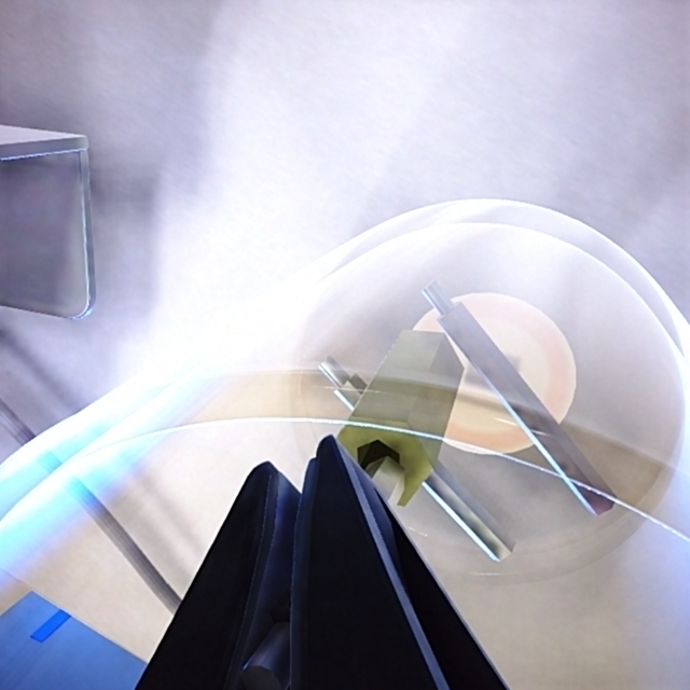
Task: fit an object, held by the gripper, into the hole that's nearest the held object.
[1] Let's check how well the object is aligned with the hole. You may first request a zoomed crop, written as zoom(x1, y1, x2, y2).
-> zoom(310, 410, 430, 530)
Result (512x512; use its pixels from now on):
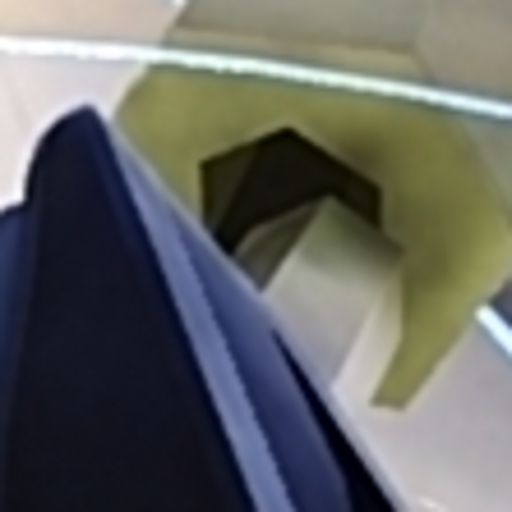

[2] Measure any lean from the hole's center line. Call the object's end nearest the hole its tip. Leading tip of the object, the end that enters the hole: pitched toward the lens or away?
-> Away

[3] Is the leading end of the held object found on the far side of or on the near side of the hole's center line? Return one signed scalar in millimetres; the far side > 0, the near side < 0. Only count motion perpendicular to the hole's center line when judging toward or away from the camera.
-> 0.7

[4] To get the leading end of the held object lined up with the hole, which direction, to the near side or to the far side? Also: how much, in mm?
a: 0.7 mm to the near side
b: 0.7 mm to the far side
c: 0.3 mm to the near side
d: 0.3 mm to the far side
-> a

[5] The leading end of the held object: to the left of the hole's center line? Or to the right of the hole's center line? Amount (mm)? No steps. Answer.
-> 1.8 mm right

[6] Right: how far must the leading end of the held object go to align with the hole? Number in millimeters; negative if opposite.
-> -1.8

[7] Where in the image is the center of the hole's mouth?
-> (290, 222)

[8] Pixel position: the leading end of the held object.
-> (326, 282)

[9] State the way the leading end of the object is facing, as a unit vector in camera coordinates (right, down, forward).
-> [0.23, -0.09, 0.97]

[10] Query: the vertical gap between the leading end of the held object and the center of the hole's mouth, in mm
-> 1.2

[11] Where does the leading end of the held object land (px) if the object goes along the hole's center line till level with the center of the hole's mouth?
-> (334, 262)
